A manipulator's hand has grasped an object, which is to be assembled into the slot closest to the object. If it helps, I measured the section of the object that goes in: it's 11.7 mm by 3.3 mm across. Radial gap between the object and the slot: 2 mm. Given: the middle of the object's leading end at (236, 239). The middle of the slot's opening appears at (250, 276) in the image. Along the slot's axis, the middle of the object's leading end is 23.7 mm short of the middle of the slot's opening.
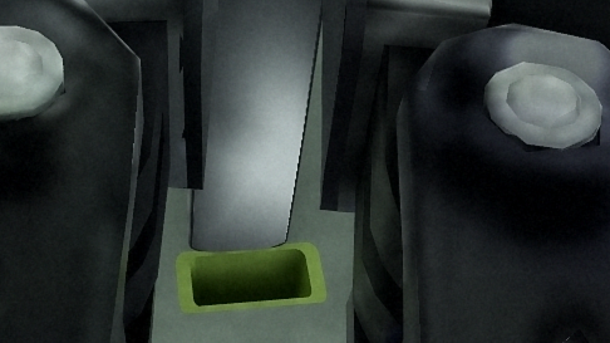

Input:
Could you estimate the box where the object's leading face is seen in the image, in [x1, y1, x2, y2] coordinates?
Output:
[186, 225, 287, 253]
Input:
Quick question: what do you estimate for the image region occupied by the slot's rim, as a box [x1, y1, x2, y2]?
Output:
[189, 248, 313, 306]
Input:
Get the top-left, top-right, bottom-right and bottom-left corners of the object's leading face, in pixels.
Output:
(186, 231), (283, 225), (287, 248), (188, 253)
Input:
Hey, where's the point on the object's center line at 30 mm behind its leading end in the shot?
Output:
(254, 48)
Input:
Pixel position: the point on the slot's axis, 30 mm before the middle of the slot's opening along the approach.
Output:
(261, 139)
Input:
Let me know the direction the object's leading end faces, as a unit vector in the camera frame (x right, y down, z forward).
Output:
[-0.03, 0.76, 0.65]
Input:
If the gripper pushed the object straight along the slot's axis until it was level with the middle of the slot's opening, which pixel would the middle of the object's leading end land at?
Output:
(230, 341)
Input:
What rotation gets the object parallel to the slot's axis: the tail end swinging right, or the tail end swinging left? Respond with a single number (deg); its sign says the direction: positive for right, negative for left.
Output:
-1
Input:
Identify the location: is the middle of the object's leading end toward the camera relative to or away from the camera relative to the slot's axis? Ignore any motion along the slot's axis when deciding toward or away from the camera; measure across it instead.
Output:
toward
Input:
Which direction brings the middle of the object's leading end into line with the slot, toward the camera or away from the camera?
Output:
away
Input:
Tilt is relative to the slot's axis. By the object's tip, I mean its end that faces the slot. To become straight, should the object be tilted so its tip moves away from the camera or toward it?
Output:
It should be tilted so its tip moves away from the camera.
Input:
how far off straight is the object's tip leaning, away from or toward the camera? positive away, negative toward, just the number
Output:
-4°
